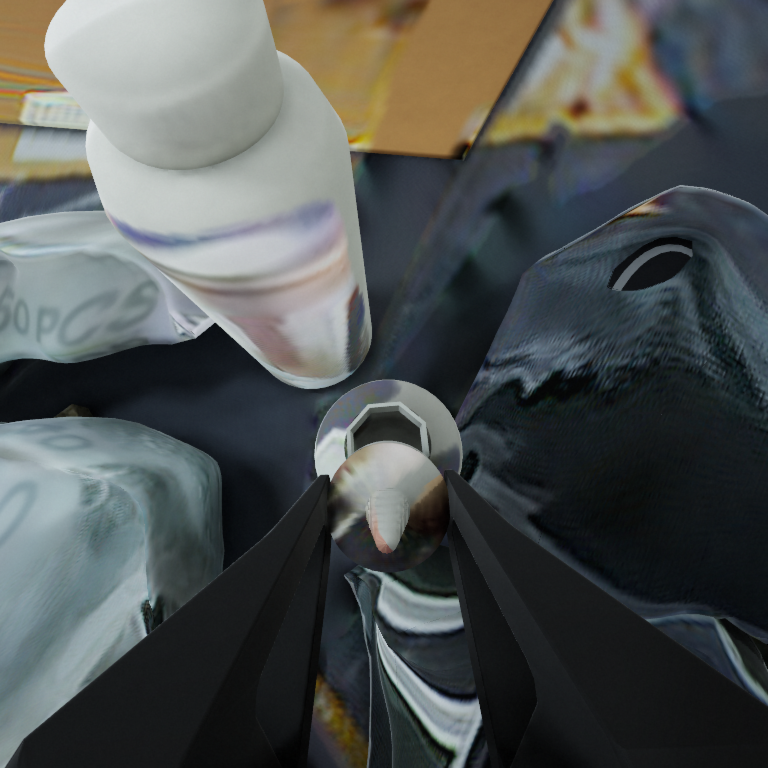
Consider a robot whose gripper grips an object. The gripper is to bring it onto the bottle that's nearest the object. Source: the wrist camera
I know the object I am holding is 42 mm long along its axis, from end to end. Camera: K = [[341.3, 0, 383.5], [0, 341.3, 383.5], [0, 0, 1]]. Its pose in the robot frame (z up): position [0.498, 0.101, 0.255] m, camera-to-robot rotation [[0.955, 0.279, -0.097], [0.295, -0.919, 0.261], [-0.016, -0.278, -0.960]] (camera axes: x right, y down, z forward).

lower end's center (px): [388, 496]
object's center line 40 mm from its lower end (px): [386, 540]
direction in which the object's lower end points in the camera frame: [0.02, 0.09, 1.00]
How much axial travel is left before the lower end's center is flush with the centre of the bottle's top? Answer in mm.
Can't tell exactly when looking along the axis: probably 0 to 12 mm. A look from the side would settle it.
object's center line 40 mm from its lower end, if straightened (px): [387, 503]
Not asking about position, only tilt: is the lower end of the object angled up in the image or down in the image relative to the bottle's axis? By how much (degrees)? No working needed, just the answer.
up, 11°
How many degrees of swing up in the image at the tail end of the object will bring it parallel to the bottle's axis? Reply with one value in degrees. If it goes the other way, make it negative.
11
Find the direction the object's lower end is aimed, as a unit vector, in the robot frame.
[-0.05, 0.18, -0.98]
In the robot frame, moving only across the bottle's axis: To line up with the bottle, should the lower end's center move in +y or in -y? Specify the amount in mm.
+y, 17.8 mm
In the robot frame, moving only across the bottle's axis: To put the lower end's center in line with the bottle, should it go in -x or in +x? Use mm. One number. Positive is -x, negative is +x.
5.6
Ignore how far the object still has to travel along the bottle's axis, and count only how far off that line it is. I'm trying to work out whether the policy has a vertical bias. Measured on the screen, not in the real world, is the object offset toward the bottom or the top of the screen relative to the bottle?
Bottom
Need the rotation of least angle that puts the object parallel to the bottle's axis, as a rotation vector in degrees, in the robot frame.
[-11, -3, 0]
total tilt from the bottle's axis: 11°
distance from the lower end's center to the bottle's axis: 18.6 mm
